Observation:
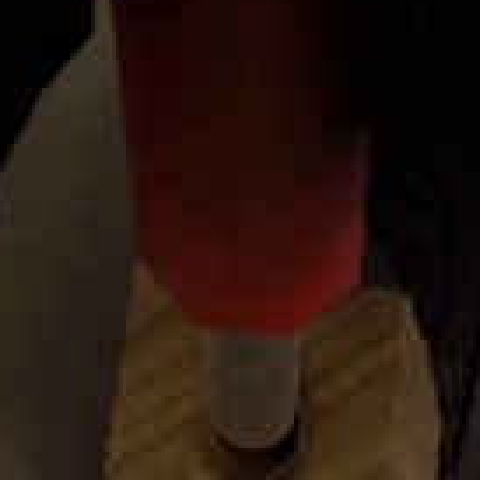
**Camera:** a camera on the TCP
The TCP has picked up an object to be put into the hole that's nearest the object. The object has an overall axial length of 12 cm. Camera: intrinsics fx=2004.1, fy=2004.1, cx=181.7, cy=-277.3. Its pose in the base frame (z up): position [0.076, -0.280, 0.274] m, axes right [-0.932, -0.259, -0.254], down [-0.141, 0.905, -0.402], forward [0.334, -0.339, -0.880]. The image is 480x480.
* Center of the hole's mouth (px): (248, 421)
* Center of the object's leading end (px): (253, 408)
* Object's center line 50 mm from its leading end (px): (252, 177)
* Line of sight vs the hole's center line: 14°
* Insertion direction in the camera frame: [0.25, 0.40, 0.88]

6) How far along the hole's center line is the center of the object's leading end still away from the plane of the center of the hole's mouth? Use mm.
Unclear from nearly end-on: about 1 to 24 mm. A side view would settle it.
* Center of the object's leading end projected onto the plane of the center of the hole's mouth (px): (282, 422)
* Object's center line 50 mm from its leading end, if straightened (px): (106, 342)

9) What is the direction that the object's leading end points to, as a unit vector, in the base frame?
[0.14, 0.30, -0.94]

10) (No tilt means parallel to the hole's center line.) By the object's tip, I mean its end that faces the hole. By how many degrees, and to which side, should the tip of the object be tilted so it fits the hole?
13° to the right

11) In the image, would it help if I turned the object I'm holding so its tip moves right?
Yes

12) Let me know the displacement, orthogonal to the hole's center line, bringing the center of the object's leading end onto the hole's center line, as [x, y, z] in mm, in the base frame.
[3.5, 0.9, 0.0]

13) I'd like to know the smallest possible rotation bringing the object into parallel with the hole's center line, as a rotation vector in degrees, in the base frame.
[-17, 8, 0]

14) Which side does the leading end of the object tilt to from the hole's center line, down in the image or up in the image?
Down

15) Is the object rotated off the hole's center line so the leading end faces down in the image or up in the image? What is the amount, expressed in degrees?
Down, 14°

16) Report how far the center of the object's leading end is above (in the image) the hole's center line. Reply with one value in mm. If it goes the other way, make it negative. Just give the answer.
0

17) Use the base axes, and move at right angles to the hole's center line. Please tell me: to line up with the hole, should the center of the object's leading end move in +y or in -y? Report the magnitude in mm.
+y, 1 mm
